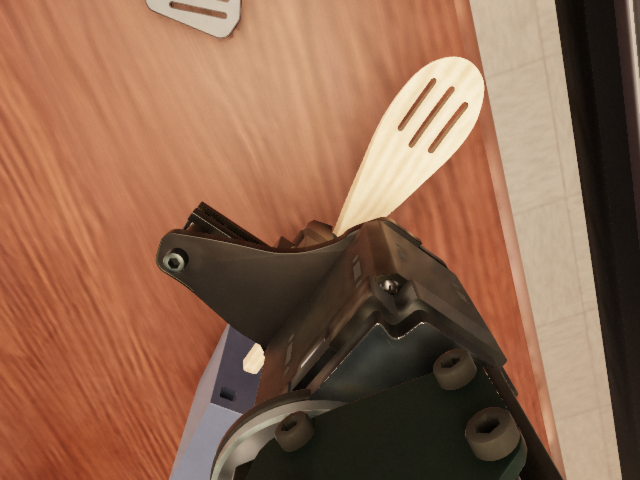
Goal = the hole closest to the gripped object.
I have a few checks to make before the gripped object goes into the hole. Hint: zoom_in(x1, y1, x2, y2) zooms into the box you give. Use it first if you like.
zoom_in(190, 320, 290, 420)
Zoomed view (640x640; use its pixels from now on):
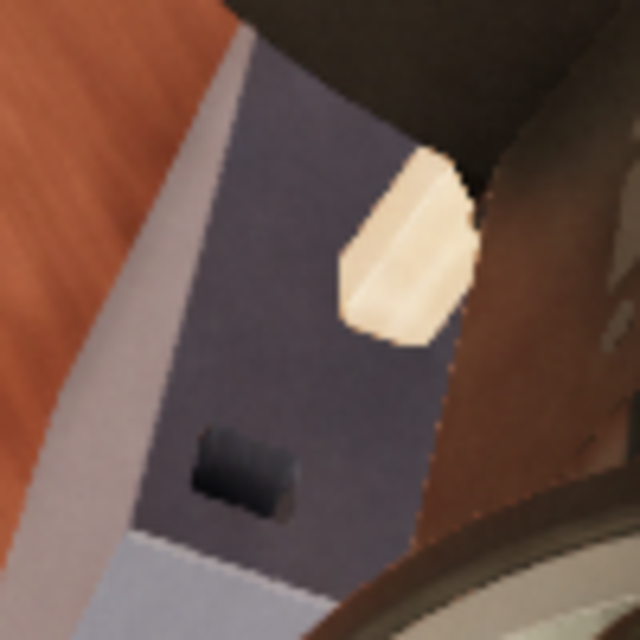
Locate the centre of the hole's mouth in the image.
(246, 473)
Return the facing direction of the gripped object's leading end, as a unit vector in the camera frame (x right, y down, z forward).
[-0.55, 0.78, 0.30]
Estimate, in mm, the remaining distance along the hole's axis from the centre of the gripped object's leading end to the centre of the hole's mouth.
14 mm
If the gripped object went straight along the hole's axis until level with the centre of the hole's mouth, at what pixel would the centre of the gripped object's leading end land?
(296, 465)
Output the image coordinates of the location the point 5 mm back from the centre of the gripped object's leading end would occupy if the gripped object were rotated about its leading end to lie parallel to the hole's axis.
(408, 249)
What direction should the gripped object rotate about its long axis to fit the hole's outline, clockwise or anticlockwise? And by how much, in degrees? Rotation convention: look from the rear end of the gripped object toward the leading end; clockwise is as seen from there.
Clockwise, 7.6°
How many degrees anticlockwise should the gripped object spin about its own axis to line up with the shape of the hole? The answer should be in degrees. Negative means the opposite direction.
-7.6
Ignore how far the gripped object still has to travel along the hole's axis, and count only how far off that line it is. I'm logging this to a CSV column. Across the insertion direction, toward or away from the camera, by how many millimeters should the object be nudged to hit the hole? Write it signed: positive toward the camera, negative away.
3
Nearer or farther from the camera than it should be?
farther
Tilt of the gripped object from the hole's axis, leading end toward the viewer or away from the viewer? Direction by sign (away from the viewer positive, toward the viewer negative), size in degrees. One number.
1.2
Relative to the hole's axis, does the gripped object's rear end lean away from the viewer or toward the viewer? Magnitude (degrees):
Toward, 1.2°
